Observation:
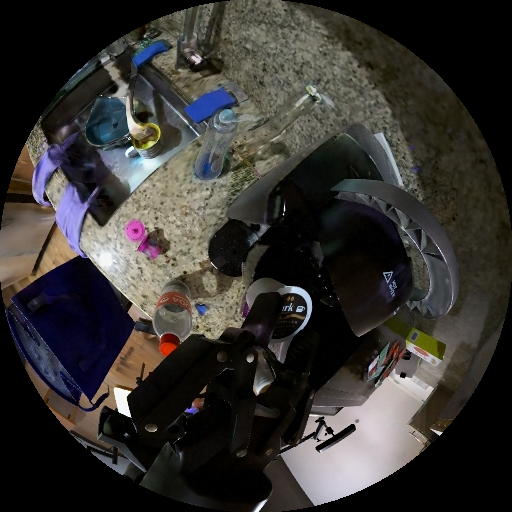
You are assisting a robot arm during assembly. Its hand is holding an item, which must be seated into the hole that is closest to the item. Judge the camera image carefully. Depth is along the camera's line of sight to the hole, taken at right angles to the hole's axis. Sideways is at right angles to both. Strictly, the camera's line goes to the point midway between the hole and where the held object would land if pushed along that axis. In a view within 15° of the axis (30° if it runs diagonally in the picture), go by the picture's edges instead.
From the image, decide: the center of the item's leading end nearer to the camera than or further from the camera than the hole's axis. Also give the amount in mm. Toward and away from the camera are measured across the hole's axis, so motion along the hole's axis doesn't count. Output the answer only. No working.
nearer, 25 mm
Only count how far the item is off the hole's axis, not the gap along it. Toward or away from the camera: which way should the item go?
Away from the camera
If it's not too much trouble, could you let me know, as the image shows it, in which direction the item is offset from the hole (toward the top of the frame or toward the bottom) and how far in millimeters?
Toward the bottom of the frame, 23 mm
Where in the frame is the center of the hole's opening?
[291, 288]
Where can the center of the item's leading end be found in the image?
[263, 294]
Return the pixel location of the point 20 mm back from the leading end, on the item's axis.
[272, 304]
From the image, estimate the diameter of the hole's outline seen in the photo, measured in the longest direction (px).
44 px
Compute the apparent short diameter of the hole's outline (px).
34 px
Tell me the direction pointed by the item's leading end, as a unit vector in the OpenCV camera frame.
[-0.34, -0.22, 0.91]
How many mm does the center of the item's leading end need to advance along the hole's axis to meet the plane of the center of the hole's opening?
4 mm
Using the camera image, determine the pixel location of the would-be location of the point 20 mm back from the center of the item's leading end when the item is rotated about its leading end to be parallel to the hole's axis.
[272, 303]
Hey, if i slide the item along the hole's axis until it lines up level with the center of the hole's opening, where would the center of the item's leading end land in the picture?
[262, 293]
